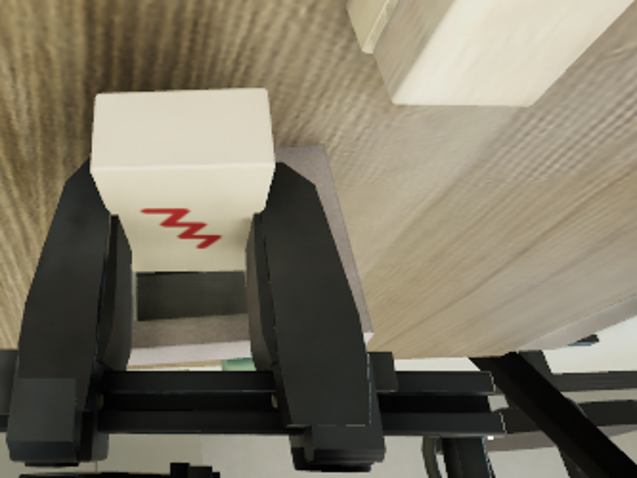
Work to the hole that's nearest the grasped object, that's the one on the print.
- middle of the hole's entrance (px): (191, 286)
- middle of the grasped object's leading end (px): (189, 243)
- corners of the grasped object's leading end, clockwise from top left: (133, 217), (245, 215), (249, 271), (132, 273)

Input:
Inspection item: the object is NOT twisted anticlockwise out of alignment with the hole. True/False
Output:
True

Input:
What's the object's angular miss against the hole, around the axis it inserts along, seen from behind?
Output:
3 degrees clockwise
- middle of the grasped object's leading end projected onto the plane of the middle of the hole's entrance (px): (190, 259)

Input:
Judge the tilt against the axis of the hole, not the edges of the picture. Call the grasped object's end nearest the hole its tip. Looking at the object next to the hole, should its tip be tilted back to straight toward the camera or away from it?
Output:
Its tip should be tilted back toward the camera.

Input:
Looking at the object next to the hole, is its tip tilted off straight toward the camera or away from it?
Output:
Its tip is tilted off away from the camera.
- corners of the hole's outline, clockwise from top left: (132, 262), (245, 253), (254, 313), (133, 321)
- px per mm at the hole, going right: 3.8

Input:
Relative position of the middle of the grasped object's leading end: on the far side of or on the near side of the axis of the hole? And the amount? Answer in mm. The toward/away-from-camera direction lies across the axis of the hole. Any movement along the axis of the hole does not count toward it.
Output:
far side, 8 mm

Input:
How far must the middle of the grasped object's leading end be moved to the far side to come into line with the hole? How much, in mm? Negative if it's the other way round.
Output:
-8
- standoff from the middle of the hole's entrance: 10 mm
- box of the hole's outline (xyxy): [132, 253, 254, 321]

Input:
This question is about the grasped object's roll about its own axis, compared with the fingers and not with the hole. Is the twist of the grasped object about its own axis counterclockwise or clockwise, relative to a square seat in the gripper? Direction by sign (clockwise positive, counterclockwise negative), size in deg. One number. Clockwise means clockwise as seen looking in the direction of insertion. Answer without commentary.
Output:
-1
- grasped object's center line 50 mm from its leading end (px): (184, 155)
